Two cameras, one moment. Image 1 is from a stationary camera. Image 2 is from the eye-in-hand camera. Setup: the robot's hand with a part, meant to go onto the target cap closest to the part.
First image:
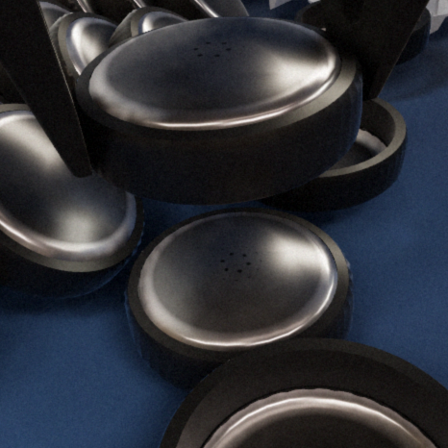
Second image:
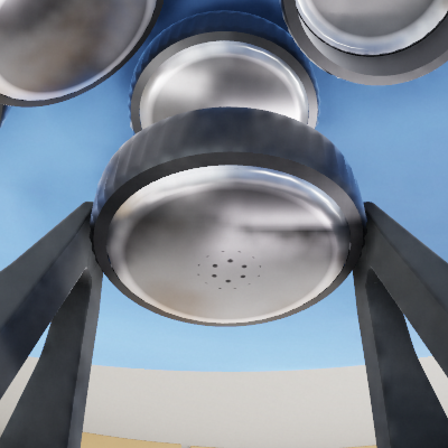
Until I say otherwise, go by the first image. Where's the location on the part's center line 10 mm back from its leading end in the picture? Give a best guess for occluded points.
(215, 79)
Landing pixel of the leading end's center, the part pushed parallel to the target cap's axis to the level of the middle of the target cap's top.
(233, 257)
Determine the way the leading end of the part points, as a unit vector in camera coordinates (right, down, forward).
[0.09, 0.78, 0.61]
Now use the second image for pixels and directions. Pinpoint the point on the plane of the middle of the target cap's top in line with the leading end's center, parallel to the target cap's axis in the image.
(225, 119)
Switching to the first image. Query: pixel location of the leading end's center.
(219, 123)
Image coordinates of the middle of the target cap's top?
(235, 262)
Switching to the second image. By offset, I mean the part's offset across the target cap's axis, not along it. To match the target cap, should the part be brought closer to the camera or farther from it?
Farther
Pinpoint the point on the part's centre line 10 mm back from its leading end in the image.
(228, 247)
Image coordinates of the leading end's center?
(227, 213)
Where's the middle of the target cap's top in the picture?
(224, 124)
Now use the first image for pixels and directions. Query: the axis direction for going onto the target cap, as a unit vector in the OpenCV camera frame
[0.10, 0.79, 0.60]
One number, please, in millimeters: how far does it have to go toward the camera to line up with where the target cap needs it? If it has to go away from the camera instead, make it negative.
+2 mm
